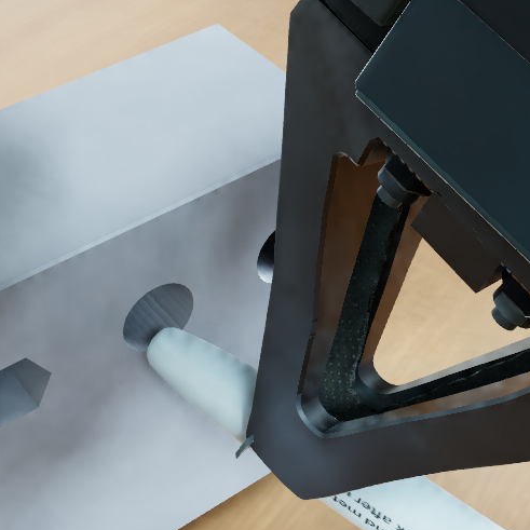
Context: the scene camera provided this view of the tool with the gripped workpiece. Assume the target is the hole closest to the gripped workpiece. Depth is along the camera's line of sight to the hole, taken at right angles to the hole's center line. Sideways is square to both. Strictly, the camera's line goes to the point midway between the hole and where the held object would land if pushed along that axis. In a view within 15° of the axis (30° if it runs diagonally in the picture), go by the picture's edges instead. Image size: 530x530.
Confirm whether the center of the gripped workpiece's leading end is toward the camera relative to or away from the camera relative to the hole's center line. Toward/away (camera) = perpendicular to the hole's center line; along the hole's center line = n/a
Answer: away

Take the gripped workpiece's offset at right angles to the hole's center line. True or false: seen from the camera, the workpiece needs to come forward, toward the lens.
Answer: True

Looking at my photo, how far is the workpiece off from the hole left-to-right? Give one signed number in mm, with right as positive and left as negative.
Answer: -3.2 mm

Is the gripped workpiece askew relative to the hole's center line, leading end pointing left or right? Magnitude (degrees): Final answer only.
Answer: left, 12°

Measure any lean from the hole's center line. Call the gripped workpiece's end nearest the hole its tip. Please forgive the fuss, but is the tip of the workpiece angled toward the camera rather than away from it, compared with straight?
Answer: Yes

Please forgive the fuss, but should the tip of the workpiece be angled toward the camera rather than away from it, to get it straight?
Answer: No
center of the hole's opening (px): [158, 317]
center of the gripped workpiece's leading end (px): [157, 342]
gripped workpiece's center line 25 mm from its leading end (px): [266, 416]
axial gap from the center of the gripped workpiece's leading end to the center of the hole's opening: 2.8 mm
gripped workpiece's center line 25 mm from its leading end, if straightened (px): [236, 430]
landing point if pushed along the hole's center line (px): [149, 333]
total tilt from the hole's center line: 16°
